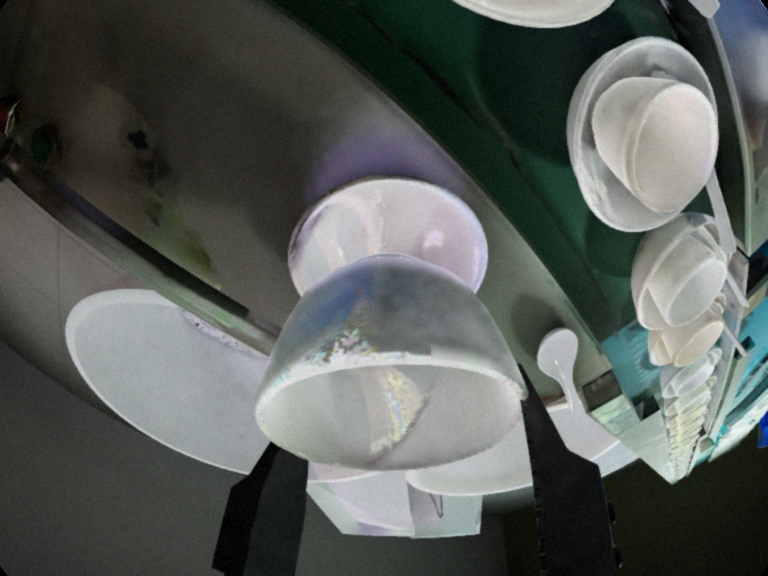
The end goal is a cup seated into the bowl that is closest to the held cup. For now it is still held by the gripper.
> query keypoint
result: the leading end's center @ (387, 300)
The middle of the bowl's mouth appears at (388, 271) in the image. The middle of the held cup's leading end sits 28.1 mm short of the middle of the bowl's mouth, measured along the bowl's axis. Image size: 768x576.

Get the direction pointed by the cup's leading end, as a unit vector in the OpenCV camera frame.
[-0.02, -0.67, 0.74]
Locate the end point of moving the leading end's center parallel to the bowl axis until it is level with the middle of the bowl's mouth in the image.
(385, 254)
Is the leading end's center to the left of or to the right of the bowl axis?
left
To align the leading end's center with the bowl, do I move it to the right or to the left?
right
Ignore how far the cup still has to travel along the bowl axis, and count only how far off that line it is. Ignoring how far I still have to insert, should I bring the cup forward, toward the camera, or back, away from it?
I should bring it back.
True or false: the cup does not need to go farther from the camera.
False
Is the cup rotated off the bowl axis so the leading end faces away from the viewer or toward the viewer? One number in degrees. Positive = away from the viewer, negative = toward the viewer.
-1
